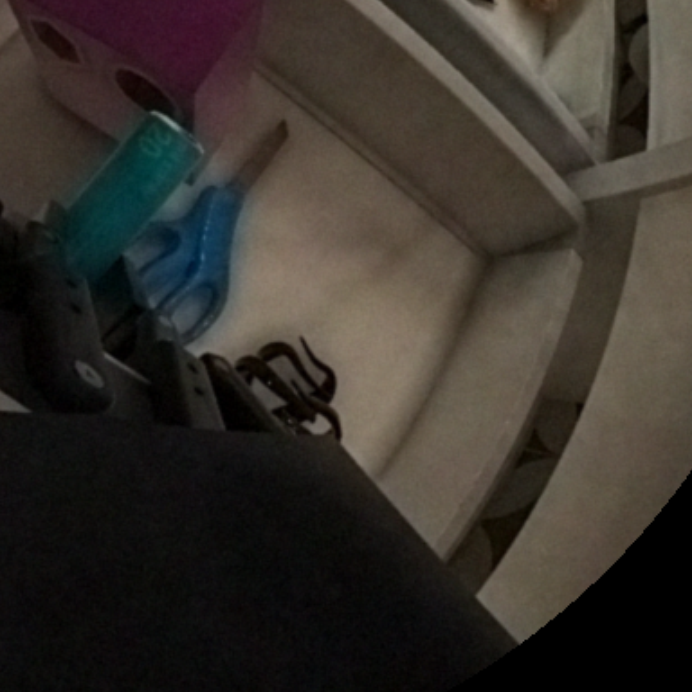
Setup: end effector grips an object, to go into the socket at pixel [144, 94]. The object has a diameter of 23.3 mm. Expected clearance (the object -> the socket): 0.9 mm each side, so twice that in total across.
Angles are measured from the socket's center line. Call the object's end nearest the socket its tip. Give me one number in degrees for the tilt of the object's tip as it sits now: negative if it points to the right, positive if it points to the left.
-2°
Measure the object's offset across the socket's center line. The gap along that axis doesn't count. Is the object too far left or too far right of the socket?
right
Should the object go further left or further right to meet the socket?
left
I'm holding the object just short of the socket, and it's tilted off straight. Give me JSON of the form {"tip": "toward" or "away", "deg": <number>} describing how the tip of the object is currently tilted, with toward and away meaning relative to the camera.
{"tip": "toward", "deg": 14}
